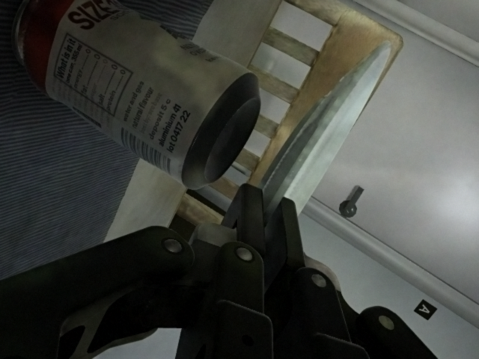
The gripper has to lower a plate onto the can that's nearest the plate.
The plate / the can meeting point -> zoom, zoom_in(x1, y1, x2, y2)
zoom_in(110, 30, 390, 310)
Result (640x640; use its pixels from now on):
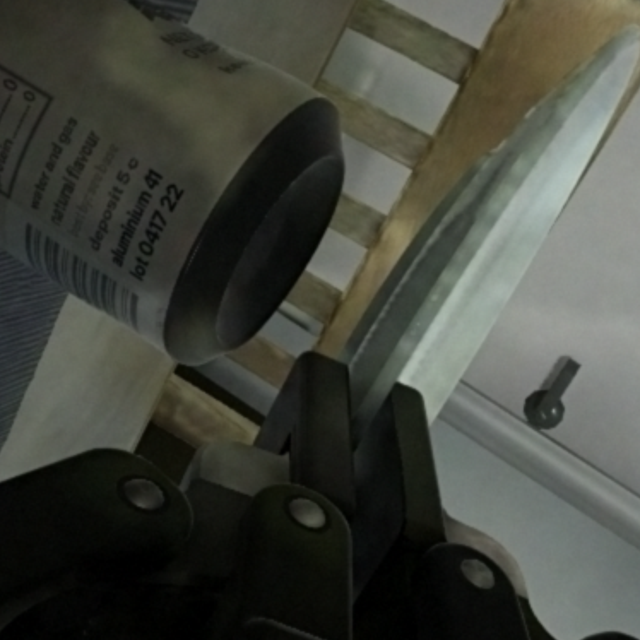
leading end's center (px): (398, 316)
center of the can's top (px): (277, 258)
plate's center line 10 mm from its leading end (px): (439, 342)
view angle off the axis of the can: 75°
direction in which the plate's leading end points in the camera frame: [-0.82, -0.53, 0.20]
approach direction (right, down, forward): [-0.82, -0.54, 0.21]
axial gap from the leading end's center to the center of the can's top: 30.3 mm
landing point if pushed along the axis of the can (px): (277, 239)
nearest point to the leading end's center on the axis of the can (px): (393, 333)
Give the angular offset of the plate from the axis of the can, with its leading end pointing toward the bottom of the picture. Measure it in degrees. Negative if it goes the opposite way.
1
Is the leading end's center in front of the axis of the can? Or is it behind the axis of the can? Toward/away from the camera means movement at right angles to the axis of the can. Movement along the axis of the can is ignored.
in front
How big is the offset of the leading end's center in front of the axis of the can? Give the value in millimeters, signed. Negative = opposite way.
8.3
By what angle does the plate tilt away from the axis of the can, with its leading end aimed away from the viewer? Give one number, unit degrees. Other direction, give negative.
0
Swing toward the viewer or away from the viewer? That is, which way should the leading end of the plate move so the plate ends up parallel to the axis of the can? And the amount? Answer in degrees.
0°
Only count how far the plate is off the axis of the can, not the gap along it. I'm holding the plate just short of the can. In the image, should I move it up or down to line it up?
down
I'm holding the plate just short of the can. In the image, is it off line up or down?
up
